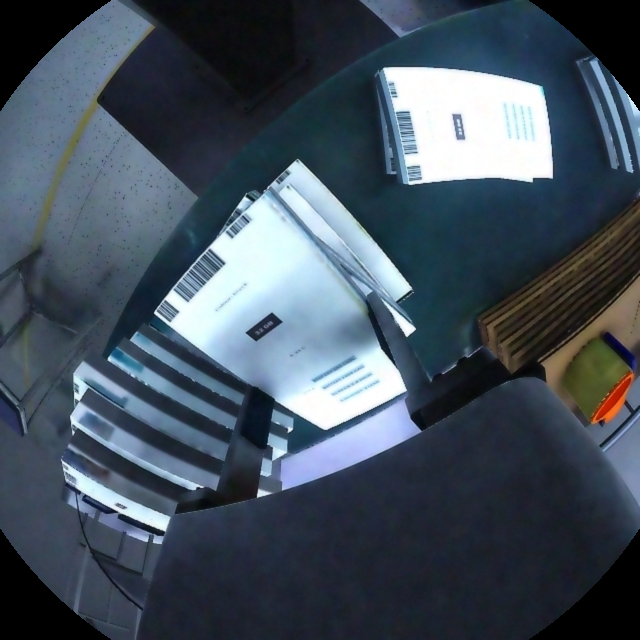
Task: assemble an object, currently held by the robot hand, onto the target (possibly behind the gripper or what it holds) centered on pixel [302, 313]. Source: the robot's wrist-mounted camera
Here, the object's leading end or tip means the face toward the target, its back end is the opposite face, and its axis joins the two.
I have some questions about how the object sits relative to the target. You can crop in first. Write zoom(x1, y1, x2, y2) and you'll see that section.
zoom(120, 150, 500, 530)
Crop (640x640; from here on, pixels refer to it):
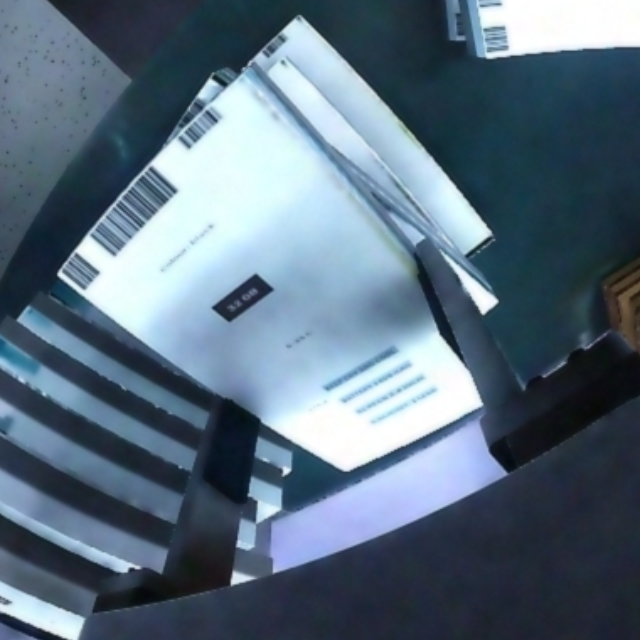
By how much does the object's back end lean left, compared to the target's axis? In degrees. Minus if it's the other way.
-1.0
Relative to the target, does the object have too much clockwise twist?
Yes.
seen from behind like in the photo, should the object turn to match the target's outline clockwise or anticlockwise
anticlockwise
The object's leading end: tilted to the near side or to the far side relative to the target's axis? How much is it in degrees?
4.0 degrees to the near side
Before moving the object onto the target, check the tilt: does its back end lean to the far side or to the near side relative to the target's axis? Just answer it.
Far side
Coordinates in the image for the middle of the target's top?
(307, 275)
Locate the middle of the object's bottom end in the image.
(309, 300)
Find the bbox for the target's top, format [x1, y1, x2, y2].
[102, 70, 500, 409]
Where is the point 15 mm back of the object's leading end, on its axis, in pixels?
(309, 326)
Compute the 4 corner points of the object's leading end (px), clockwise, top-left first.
(254, 60), (494, 349), (342, 432), (83, 236)
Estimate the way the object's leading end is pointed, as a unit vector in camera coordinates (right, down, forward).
[-0.06, -0.59, 0.80]
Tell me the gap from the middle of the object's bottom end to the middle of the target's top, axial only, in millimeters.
18
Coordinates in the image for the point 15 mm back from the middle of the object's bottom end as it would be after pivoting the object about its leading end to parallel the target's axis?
(309, 324)
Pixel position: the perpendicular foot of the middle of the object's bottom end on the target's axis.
(306, 300)
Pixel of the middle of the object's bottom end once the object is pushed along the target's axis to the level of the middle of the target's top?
(309, 275)
